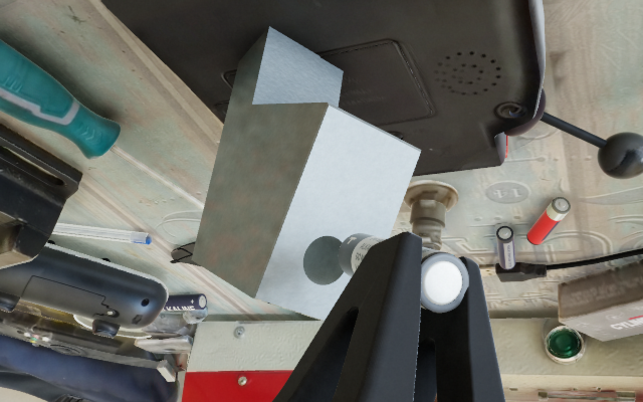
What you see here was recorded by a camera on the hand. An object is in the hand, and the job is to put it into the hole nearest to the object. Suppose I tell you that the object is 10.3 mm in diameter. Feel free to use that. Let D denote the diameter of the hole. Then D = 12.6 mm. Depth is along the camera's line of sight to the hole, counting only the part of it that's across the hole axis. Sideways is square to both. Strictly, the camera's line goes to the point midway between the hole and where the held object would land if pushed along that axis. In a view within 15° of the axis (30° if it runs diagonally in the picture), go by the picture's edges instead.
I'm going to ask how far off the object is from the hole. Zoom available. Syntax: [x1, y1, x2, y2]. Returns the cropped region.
[260, 170, 410, 320]
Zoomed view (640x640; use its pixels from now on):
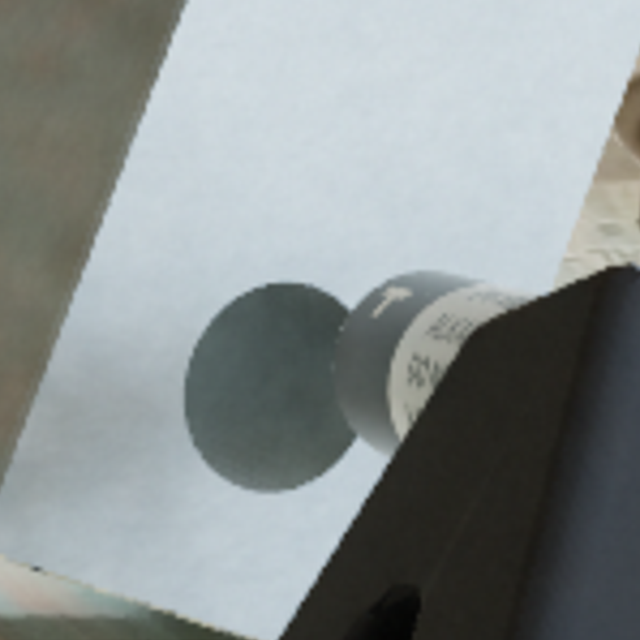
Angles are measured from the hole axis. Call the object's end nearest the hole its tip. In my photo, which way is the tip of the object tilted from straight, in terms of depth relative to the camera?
Away from the camera
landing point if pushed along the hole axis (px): (271, 312)
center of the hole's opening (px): (279, 387)
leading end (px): (413, 363)
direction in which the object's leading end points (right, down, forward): [-0.28, -0.03, 0.96]
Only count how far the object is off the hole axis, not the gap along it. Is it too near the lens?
Yes
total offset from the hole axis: 4.5 mm
